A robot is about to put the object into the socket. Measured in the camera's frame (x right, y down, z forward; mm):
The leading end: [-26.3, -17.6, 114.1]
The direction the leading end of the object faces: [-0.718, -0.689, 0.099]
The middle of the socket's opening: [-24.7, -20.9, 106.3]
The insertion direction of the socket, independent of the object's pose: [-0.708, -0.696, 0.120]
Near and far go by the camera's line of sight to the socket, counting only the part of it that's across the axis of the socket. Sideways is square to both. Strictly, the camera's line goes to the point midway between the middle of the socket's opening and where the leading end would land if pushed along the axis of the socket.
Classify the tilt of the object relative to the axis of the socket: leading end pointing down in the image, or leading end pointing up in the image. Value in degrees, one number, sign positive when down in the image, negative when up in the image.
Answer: 1
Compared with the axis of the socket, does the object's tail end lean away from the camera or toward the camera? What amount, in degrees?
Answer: 1° away
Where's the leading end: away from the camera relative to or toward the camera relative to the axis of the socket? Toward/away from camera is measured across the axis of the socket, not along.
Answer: away
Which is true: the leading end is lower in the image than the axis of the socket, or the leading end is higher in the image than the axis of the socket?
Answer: lower
